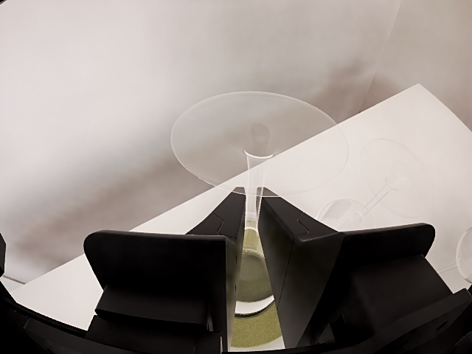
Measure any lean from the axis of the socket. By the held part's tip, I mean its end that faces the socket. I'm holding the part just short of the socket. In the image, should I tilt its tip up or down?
Up
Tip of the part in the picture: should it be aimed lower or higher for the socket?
higher
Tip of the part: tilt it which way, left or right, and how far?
1.7° to the right
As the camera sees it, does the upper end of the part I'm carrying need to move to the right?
No
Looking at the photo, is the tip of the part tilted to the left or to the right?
To the left.
